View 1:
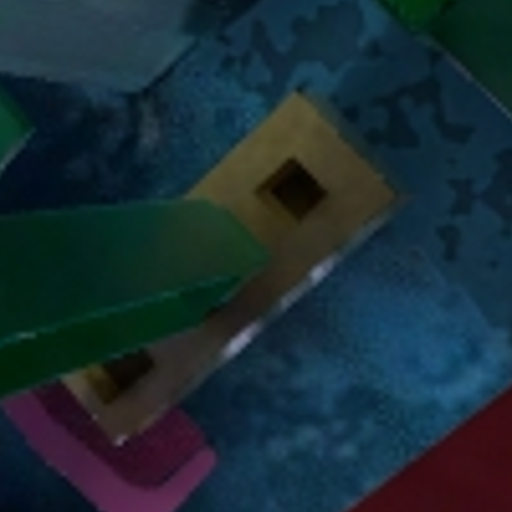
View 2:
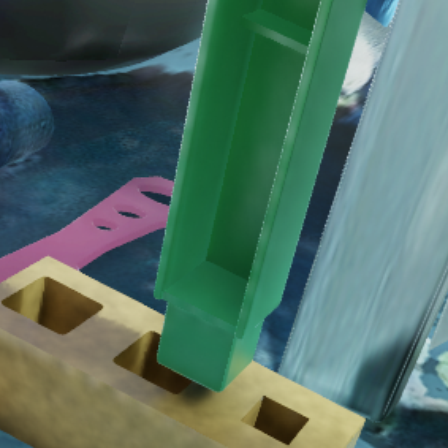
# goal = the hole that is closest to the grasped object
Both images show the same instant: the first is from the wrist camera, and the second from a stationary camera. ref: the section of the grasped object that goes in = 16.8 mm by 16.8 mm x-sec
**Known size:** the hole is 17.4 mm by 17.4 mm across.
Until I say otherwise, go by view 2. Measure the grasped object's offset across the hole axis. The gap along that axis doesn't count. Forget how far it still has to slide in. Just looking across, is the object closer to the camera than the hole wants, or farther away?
closer

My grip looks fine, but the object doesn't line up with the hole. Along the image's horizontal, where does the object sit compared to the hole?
To the right of it.
